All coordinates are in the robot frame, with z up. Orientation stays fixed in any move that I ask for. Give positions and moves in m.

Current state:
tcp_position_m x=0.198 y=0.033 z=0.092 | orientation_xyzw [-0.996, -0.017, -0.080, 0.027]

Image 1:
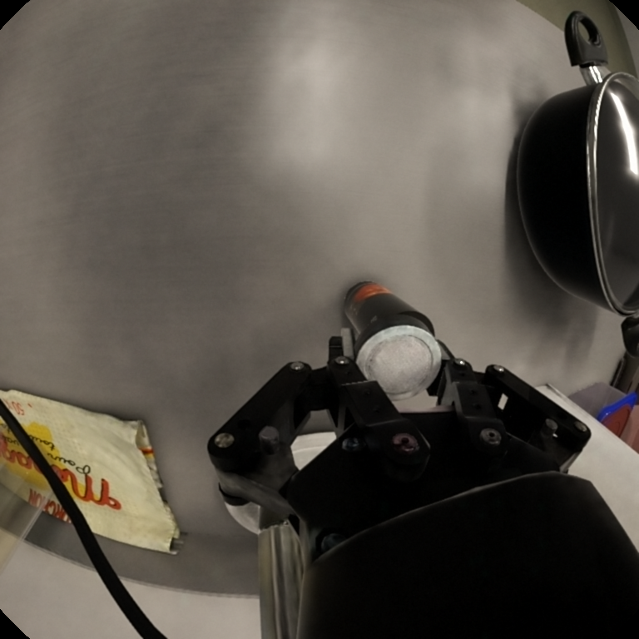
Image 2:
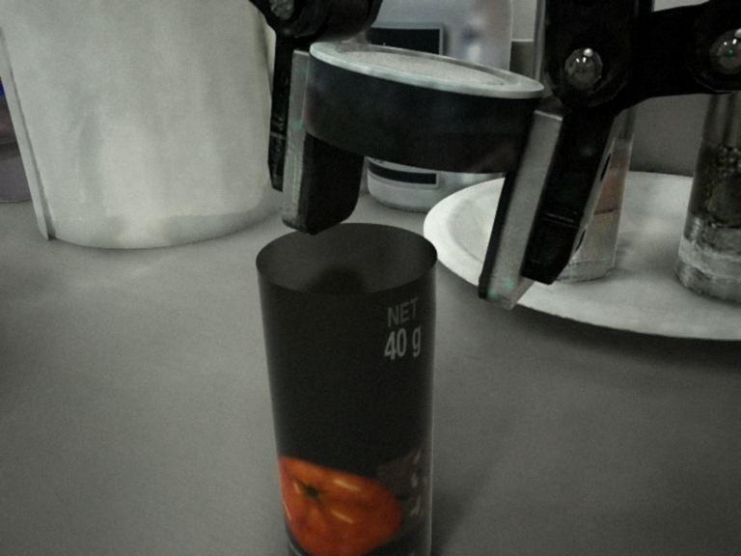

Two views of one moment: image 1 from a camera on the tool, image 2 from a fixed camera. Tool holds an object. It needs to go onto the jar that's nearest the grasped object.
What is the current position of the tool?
x=0.198 y=0.033 z=0.092

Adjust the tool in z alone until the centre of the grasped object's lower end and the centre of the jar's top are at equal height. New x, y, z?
x=0.198 y=0.033 z=0.063

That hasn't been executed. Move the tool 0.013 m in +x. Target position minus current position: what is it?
x=0.013 y=0.000 z=0.000

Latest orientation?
[-0.996, -0.017, -0.080, 0.027]
